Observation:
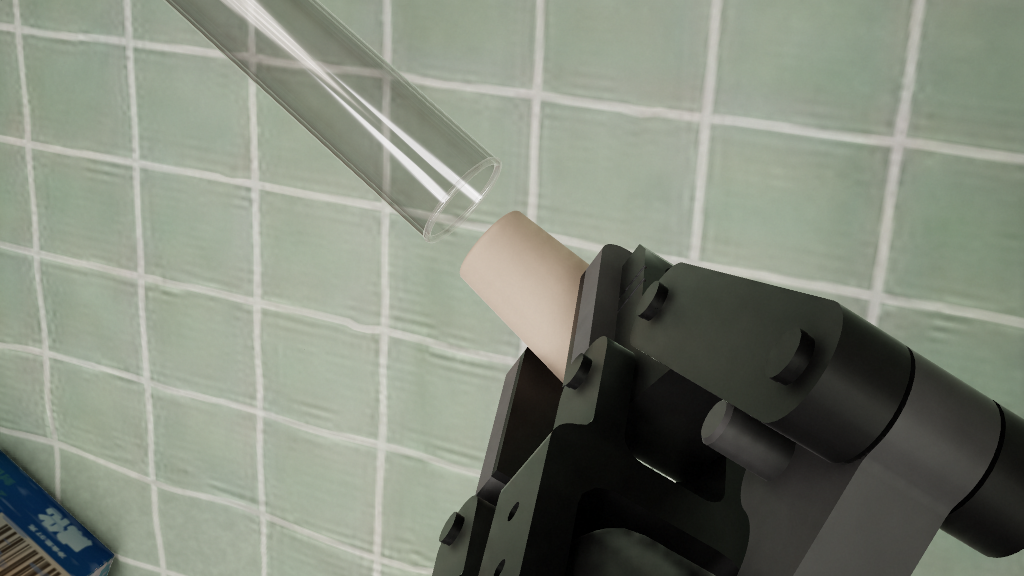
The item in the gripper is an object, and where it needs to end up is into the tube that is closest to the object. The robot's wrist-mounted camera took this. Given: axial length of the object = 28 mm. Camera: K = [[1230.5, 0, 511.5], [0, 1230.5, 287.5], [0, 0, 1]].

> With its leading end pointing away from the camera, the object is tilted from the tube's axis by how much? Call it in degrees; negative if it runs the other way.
1
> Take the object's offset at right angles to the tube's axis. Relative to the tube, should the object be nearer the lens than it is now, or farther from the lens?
Farther
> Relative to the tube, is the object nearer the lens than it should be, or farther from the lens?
Nearer
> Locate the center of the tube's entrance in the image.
(465, 202)
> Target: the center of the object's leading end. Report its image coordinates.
(488, 242)
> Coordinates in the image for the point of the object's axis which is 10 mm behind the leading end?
(530, 279)
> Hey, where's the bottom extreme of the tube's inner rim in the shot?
(433, 238)
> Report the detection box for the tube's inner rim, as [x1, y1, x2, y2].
[432, 165, 498, 238]
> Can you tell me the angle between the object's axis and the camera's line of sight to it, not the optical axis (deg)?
77
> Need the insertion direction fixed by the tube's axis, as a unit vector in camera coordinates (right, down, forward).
[-0.73, -0.66, 0.17]
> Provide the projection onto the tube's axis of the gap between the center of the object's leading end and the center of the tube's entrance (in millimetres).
9
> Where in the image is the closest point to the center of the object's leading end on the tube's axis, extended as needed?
(501, 234)
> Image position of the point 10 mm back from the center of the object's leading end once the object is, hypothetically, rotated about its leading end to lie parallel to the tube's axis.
(530, 280)
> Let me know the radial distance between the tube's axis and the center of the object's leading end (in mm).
5
